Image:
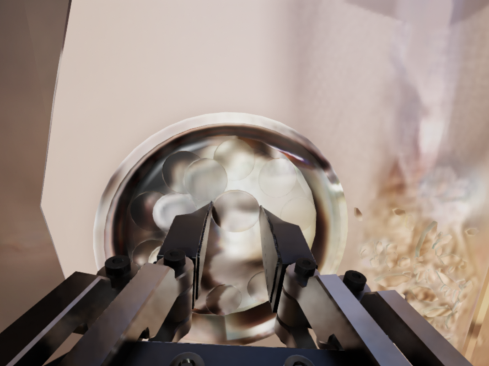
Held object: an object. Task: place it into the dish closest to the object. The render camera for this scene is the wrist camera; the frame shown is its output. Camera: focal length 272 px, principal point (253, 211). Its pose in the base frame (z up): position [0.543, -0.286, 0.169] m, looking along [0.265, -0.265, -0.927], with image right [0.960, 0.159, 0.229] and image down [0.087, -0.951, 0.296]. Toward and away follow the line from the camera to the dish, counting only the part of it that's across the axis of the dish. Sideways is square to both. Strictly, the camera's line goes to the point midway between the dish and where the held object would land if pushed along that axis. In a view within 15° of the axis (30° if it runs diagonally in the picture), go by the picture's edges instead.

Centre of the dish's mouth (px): (233, 246)
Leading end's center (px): (235, 210)
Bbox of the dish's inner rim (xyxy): [105, 122, 340, 342]
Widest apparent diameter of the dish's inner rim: 240 px
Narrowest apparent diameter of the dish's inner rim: 215 px
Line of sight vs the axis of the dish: 26°
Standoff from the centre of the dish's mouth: 0.014 m
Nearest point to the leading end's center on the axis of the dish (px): (238, 256)

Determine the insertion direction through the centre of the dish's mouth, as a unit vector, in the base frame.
[0.00, 0.00, -1.00]

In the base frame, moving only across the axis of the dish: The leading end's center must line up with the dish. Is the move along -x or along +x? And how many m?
0.005 m +x

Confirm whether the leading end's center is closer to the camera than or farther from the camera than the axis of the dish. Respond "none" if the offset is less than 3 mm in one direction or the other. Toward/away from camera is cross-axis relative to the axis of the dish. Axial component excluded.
Closer

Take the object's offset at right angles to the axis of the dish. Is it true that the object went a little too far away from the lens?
No

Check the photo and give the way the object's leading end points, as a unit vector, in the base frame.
[0.14, 0.26, -0.96]

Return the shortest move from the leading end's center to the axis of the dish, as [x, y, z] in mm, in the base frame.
[5.0, -25.5, 0.0]

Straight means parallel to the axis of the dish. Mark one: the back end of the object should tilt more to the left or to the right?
right

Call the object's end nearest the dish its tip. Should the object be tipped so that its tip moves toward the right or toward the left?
Its tip should move toward the left.

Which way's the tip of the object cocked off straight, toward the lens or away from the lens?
Toward
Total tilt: 17°
